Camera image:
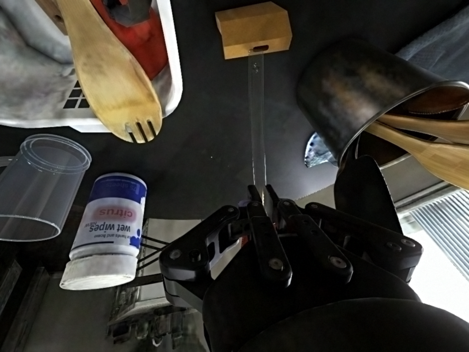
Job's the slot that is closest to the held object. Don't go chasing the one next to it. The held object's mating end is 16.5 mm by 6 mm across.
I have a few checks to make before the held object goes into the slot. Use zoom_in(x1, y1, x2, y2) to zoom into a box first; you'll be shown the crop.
zoom_in(220, 20, 320, 120)
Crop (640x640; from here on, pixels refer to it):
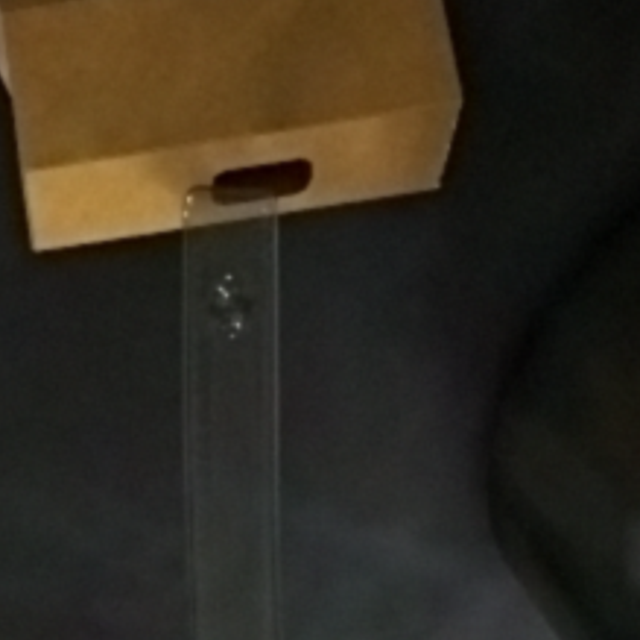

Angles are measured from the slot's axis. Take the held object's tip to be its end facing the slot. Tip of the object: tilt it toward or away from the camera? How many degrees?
Away, 2.4°

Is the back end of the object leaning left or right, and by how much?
Left, 7.2°

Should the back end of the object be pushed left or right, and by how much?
Right, 7.2°

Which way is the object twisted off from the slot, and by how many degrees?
Clockwise, 7.4°

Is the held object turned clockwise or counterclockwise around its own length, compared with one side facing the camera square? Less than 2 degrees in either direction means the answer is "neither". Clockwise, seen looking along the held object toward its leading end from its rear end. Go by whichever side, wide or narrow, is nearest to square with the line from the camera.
clockwise

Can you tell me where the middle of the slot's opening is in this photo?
[261, 182]

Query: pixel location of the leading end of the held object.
[230, 196]

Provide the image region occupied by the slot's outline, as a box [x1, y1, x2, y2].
[210, 159, 312, 205]

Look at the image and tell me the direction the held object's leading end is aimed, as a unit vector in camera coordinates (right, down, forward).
[-0.01, -0.99, 0.10]

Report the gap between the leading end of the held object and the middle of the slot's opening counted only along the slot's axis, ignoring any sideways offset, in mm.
1.5 mm

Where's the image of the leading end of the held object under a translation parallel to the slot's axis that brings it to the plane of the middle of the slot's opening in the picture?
[228, 188]
